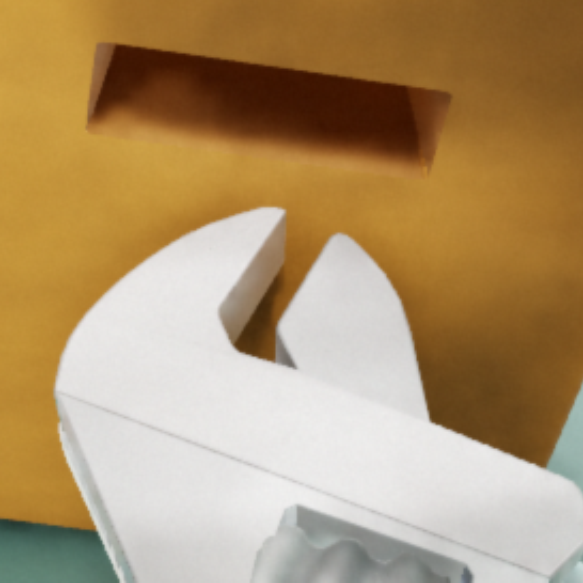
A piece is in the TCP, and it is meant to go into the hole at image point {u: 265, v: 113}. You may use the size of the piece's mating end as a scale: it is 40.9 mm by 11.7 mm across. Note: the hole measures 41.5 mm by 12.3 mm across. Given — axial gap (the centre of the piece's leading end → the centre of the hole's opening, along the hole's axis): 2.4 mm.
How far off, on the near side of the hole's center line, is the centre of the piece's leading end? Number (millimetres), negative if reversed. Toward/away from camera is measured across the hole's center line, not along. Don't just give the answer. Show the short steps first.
Leading end at x=260, y=232, hole at x=265, y=113
Gap along the axis ≈ 2.4 mm
Pushed straight in, it lands at x=261, y=221
Its miss has a component of 107.9 px to the far side
Scale that way ≈ 7.04 px/mm
Offset = 107.9 / 7.04 = 15.3 mm
So: -15.3
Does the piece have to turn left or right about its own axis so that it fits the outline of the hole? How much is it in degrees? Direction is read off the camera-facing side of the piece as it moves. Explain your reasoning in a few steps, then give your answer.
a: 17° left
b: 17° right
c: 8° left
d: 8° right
Across its leading end, its midline runs from x=236, y=231 to x=285, y=233
Matched to the hole, that would run from x=236, y=229 to x=285, y=235
So it's rolled about 8° left
So: d
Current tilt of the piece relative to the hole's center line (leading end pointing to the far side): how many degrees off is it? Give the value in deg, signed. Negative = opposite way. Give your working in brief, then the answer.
If it were straight, the piece would be seen about 35° from end-on
It's seen about 48° from end-on
Its rear end leans 48 - 35 = 13° to the far side, so its leading end points to the near side
So: -13
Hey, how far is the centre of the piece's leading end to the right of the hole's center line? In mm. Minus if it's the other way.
0.0
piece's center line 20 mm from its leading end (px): x=256, y=370
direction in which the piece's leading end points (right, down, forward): [0.05, -0.69, 0.72]
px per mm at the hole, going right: 8.6
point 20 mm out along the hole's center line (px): x=262, y=209
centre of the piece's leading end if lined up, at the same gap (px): x=265, y=123
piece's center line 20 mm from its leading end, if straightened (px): x=256, y=342
